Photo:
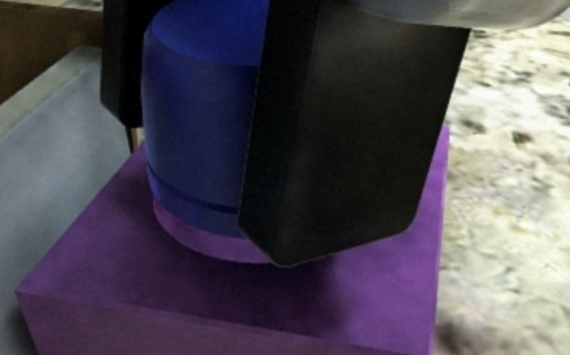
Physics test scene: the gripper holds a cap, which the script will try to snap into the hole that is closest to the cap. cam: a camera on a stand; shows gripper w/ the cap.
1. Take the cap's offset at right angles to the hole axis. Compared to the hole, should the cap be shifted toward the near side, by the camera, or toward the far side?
Toward the far side, 4.4 mm.
